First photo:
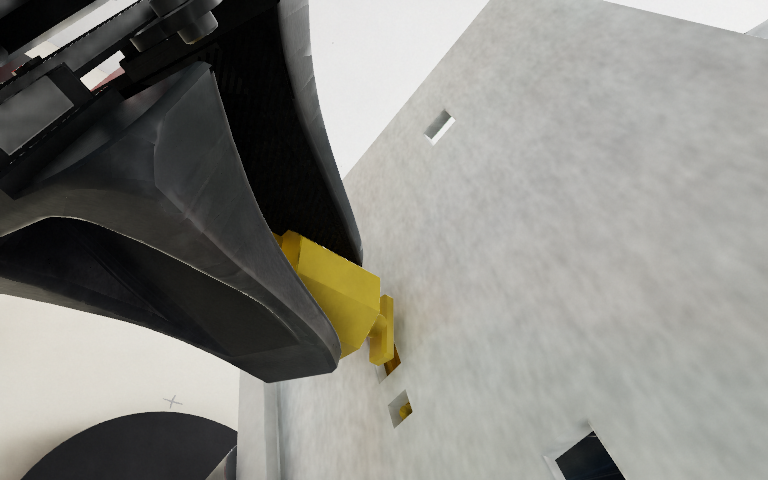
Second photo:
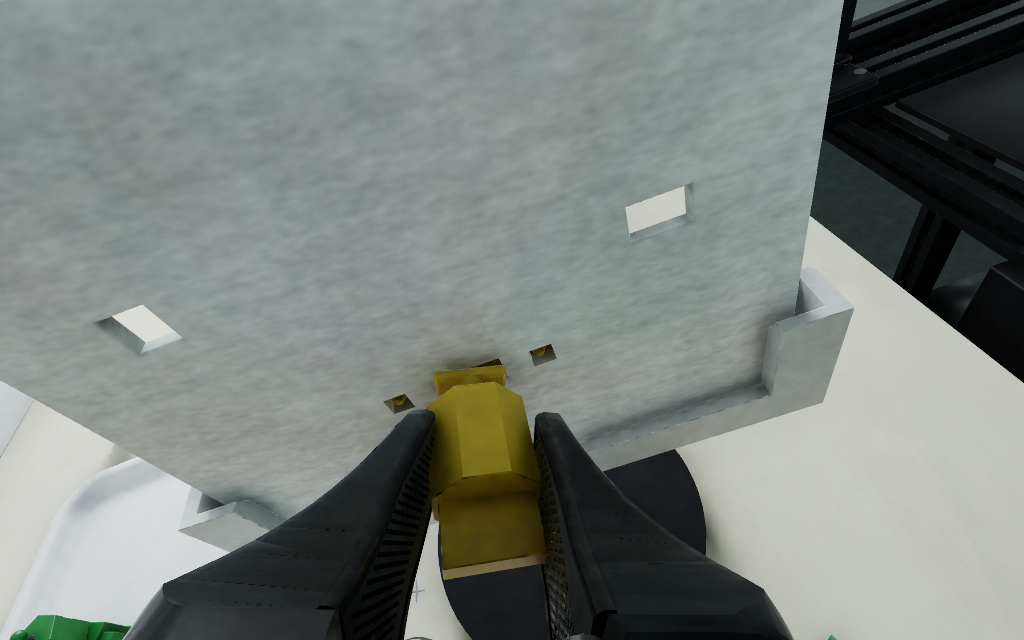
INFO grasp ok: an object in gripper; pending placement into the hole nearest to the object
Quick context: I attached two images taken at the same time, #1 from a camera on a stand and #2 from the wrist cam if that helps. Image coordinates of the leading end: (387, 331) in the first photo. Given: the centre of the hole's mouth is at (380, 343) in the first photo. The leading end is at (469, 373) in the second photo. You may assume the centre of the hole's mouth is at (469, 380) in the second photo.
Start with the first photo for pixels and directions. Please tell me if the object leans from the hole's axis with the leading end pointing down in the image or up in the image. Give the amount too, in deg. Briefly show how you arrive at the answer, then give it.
Leading end at (387, 331)
20 mm back along its center line: (331, 305)
If it were straight, that would be at (332, 304)
The difference has a component of 1.0 px down in the image
At about 3.85 px/mm, that's 1.0 / 3.85 = 0.3 mm
Its tail end leans asin(0.3 / 20) = 1° that way, so its leading end points up in the image
So: up, 1 deg

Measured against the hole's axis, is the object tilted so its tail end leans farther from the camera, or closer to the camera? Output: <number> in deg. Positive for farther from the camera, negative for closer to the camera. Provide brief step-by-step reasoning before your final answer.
If it were straight, the object would be seen about 54° from end-on
It's seen about 55° from end-on
Its tail end leans 55 - 54 = 1° farther from the camera, so its leading end points closer to the camera
So: 1

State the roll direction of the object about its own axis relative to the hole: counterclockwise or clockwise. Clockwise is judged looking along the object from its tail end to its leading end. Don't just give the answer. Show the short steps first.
Across its leading end, its midline runs from (387, 364) to (387, 301)
Matched to the hole, that would run from (396, 357) to (380, 308)
So it's rolled about 20° clockwise
So: clockwise

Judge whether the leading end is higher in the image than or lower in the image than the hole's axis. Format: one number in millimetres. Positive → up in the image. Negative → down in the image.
4.1

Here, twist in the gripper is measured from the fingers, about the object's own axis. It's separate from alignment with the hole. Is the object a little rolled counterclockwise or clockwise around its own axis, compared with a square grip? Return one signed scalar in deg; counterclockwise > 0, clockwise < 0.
0

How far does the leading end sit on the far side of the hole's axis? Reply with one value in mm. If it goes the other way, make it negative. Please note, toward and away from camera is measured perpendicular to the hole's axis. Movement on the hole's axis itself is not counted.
-4.7

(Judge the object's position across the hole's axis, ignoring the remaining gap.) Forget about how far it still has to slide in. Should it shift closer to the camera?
No
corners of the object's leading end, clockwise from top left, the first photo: (380, 306), (395, 297), (396, 359), (378, 368)
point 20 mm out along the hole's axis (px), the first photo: (326, 318)
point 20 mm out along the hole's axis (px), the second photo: (477, 436)
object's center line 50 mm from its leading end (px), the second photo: (494, 553)
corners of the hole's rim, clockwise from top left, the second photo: (430, 383), (498, 359), (508, 377), (442, 399)
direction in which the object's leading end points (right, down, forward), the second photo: [-0.17, -0.68, 0.71]
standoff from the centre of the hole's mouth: 2.9 mm
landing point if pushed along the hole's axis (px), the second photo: (468, 366)
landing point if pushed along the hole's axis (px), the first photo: (395, 335)
